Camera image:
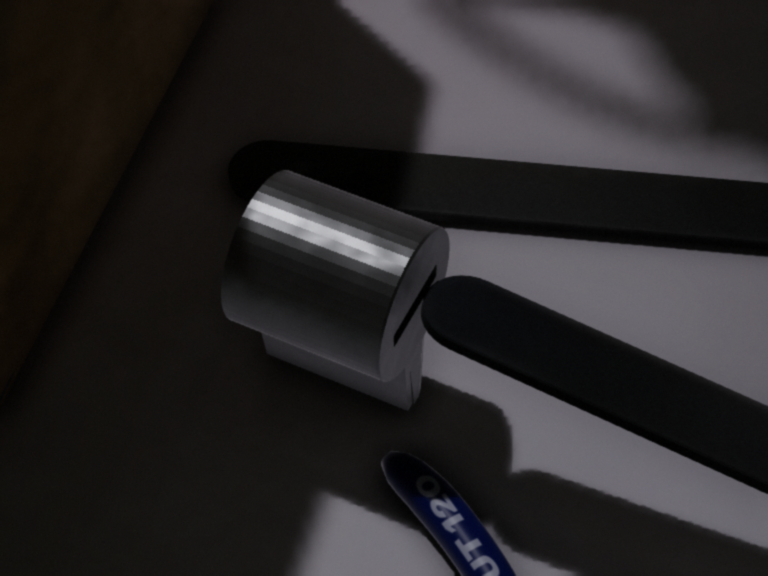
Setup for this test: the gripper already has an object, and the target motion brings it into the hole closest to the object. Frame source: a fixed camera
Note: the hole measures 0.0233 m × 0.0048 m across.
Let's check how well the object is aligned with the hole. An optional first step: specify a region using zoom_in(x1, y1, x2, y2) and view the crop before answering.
zoom_in(300, 120, 730, 550)
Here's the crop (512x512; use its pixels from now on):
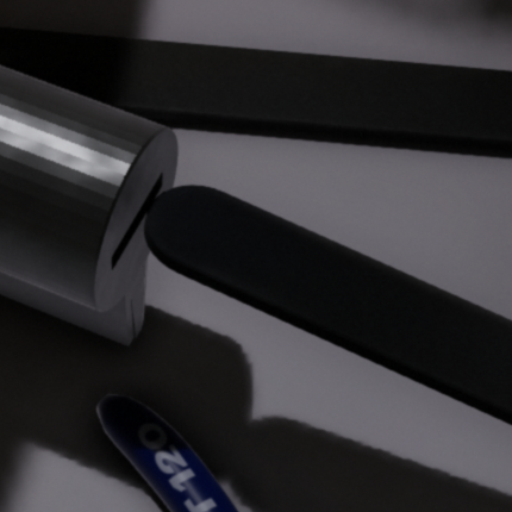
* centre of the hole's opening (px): (137, 220)
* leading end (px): (149, 208)
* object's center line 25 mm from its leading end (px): (267, 262)
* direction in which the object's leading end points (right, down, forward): [-0.90, -0.41, 0.17]
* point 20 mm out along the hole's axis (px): (230, 256)
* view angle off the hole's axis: 75 deg
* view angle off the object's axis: 82 deg
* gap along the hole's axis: 3.6 mm
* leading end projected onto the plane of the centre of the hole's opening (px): (133, 202)
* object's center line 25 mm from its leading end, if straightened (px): (268, 254)
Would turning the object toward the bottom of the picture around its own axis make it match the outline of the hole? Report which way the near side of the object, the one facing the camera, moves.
yes
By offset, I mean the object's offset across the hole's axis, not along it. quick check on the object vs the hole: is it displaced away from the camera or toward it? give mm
toward the camera, 8.1 mm
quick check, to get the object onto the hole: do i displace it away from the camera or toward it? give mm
away from the camera, 8.1 mm
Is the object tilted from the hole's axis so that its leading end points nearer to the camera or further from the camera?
nearer
